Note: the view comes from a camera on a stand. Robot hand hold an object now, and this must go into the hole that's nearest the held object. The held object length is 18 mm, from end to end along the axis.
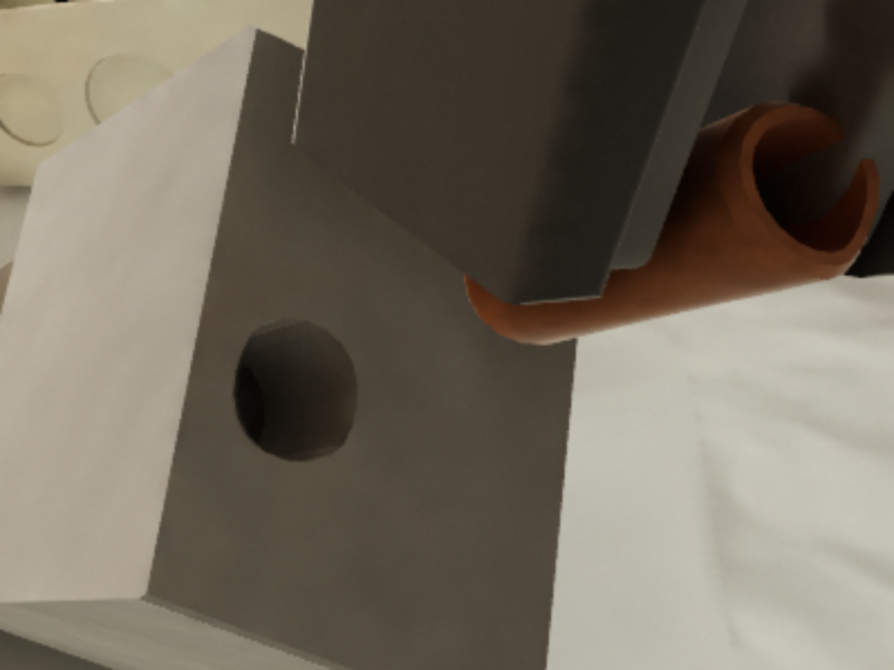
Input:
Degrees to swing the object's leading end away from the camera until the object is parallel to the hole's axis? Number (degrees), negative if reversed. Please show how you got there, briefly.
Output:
Leading end at (517, 275)
10 mm back along its center line: (665, 228)
If it were straight, that would be at (683, 226)
The difference has a component of 16.4 px towards the camera
At about 13.72 px/mm, that's 16.4 / 13.72 = 1.2 mm
Its tail end leans asin(1.2 / 10) = 7° that way, so its leading end points away from the camera
Answer: -7

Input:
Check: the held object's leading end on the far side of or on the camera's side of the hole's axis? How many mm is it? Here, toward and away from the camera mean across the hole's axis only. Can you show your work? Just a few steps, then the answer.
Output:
Leading end at (517, 275), hole at (295, 389)
Gap along the axis ≈ 22.0 mm
Pushed straight in, it lands at (265, 350)
Its miss has a component of 16.4 px towards the camera
Scale that way ≈ 10.86 px/mm
Offset = 16.4 / 10.86 = 1.5 mm
Answer: camera's side, 1.5 mm
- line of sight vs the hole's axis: 41°
